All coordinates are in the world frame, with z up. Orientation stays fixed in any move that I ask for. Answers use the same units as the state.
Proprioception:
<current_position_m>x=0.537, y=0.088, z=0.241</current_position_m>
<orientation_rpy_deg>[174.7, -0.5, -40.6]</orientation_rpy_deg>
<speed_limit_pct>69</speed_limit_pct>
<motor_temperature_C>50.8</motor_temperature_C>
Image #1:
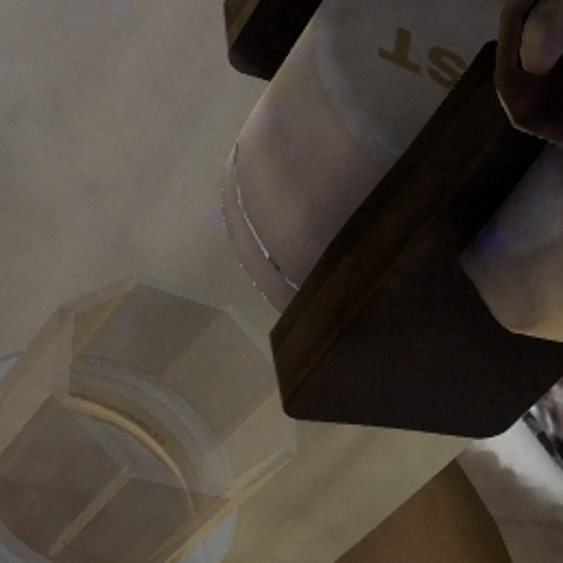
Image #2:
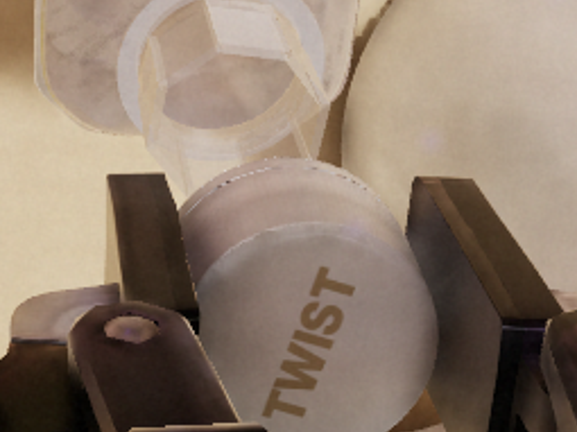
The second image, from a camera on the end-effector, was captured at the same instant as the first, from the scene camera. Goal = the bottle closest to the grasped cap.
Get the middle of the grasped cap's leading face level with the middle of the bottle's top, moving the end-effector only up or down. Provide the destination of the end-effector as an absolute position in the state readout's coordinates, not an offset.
x=0.537, y=0.088, z=0.214

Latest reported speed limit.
69%

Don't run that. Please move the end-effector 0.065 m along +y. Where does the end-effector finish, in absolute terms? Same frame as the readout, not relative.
x=0.537, y=0.153, z=0.241
